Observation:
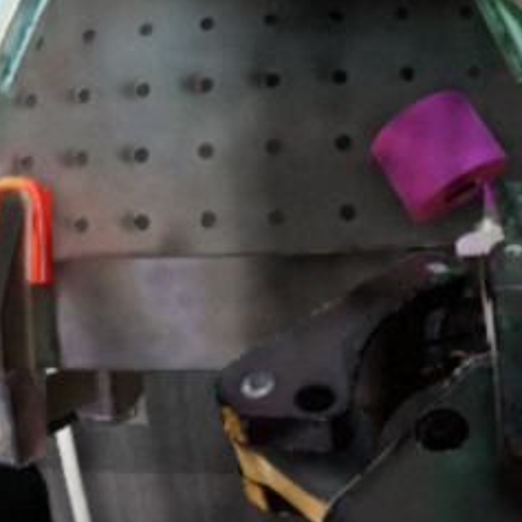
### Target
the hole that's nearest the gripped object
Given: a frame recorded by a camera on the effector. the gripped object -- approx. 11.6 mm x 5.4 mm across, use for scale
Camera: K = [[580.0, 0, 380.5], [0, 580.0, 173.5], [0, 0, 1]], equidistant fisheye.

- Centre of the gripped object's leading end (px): [480, 220]
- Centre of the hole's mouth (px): [462, 190]
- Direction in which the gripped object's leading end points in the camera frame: [-0.49, -0.81, 0.32]
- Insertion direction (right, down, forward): [-0.50, -0.81, 0.32]
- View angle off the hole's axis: 77°
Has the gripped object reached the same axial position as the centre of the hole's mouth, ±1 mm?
No
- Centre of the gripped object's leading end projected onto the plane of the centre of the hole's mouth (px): [460, 189]
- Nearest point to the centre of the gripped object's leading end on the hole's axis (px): [481, 221]
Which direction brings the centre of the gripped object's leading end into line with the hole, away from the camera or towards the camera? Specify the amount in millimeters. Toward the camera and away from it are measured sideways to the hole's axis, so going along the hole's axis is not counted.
Unclear from this view: somewhere between 5 mm towards and 8 mm away. A closer look or another angle would help.
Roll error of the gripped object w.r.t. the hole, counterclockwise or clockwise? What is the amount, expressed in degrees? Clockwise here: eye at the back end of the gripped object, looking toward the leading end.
Unclear from this view: somewhere between 16° clockwise and 12° counterclockwise. A closer look or another angle would help.
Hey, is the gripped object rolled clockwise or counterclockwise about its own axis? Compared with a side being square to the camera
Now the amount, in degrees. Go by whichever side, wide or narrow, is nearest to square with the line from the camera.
Can't tell exactly from this view: somewhere between 29° clockwise and 2° clockwise. I'd look again from closer, or from another side.
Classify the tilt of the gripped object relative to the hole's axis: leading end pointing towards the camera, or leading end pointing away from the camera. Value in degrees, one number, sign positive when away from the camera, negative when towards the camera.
0
